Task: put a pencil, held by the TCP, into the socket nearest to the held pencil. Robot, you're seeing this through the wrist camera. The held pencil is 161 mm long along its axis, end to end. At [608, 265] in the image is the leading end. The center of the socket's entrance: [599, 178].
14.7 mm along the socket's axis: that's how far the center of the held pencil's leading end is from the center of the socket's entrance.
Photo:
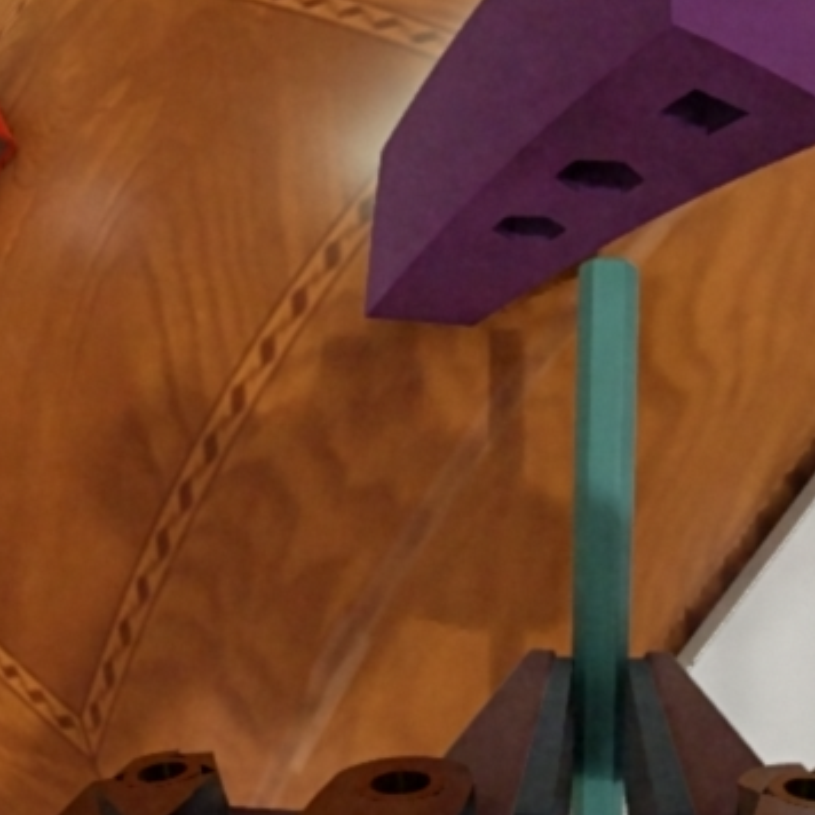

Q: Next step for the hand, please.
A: Move the pencil 1.9 mm left and 1.7 mm closer to the camera. Then slide it straight in.
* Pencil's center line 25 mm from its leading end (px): [605, 423]
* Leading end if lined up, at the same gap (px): [596, 261]
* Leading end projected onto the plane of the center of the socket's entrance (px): [612, 183]
